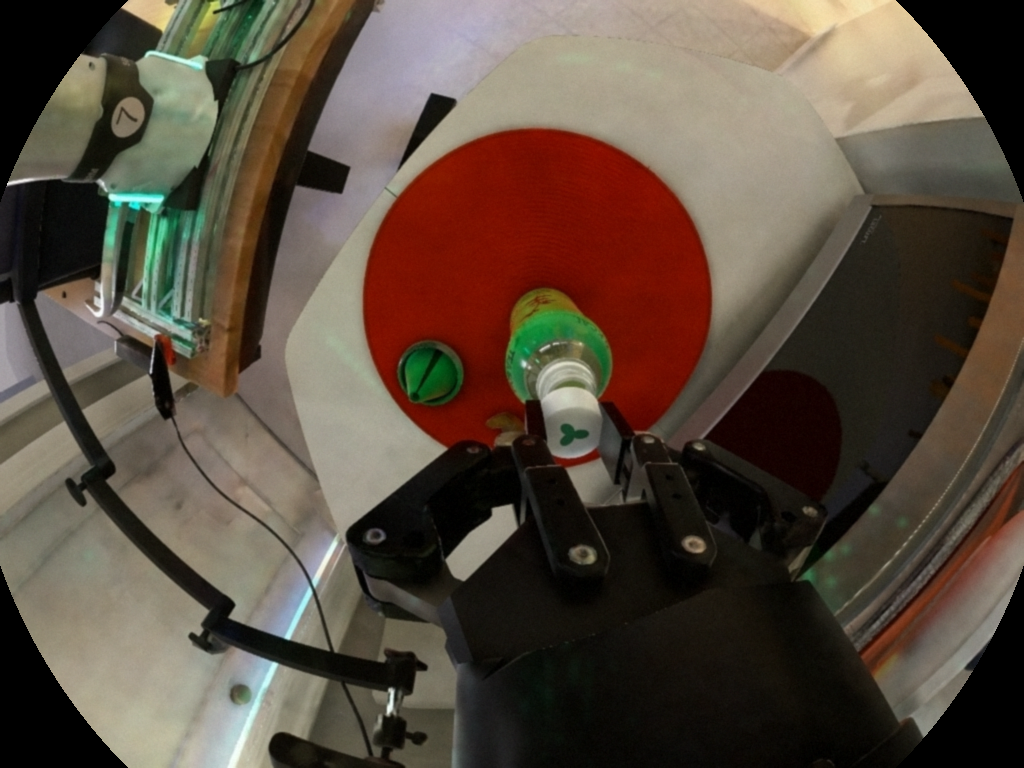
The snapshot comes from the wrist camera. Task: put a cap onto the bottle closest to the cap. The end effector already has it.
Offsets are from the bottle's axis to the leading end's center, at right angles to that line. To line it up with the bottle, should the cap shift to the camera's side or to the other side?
the camera's side
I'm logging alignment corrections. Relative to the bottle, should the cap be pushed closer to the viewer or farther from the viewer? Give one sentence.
It should be pushed closer to the viewer.
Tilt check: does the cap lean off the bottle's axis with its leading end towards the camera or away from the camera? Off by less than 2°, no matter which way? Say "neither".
towards
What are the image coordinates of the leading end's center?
[567, 412]
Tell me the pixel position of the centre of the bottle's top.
[571, 400]
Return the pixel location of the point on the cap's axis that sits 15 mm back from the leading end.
[571, 432]
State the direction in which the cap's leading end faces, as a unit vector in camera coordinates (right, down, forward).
[-0.01, -0.53, 0.85]
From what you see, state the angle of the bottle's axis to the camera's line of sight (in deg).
25°
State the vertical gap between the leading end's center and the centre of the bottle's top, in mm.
7.8 mm
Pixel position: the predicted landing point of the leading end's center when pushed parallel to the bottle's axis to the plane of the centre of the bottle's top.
[565, 406]
